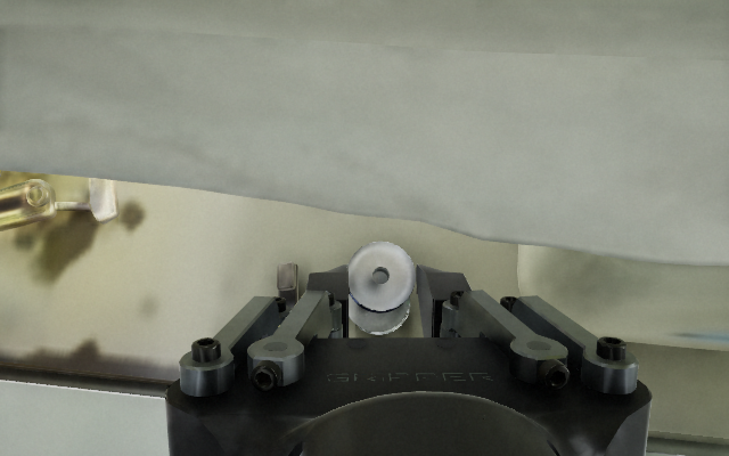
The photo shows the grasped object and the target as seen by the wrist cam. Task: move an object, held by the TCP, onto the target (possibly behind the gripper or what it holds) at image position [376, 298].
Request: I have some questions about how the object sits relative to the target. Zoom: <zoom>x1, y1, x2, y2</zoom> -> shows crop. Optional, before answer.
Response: <zoom>270, 160, 460, 350</zoom>
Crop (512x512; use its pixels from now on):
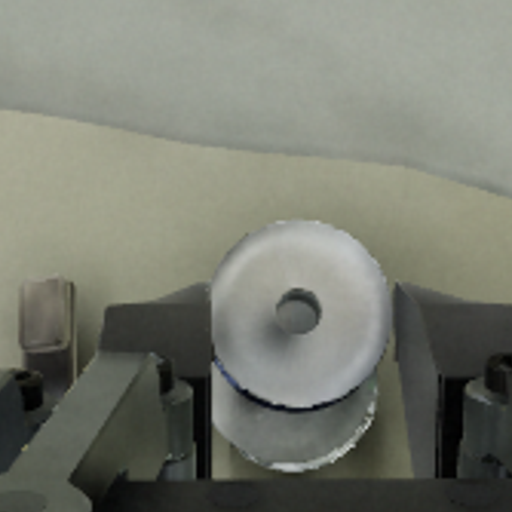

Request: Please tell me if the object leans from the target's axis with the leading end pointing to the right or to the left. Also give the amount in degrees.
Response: 6° left

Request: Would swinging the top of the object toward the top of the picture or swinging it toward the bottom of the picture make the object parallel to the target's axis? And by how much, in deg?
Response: 2° up

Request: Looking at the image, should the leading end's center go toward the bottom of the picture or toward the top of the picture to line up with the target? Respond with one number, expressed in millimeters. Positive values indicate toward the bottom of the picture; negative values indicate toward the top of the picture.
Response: +6.8
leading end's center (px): (295,322)
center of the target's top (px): (287,374)
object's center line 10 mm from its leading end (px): (298,312)
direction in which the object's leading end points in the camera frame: [-0.02, 0.22, 0.98]
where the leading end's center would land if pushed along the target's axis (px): (297,328)
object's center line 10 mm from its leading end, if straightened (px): (290,310)
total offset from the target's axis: 6.9 mm
